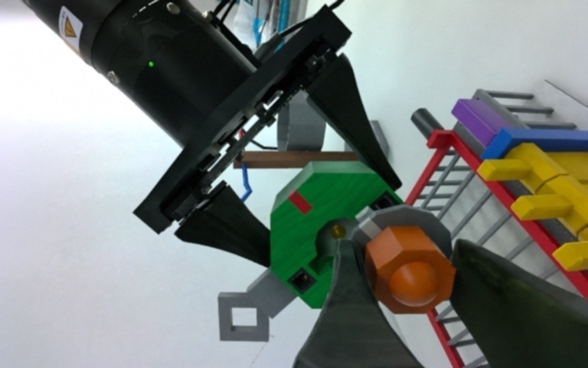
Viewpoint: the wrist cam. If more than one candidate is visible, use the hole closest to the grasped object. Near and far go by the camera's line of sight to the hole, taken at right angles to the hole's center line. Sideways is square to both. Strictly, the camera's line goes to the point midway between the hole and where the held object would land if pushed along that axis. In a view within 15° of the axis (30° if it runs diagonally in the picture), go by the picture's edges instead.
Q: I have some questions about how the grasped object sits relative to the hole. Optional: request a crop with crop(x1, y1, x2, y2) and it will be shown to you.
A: crop(210, 78, 500, 368)
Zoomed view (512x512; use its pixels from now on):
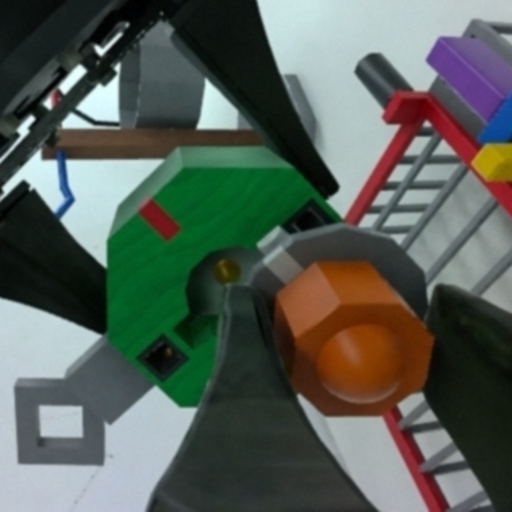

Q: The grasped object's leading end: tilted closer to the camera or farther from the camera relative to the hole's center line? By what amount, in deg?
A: closer, 8°

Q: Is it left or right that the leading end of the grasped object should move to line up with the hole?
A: left

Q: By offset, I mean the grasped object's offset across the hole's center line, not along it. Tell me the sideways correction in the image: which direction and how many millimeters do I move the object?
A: Left, 19 mm
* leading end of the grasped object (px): (313, 278)
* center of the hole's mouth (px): (234, 293)
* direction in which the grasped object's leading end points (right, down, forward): [0.00, -0.34, 0.94]
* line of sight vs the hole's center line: 23°
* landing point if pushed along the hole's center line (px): (306, 269)
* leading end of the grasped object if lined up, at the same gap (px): (238, 304)
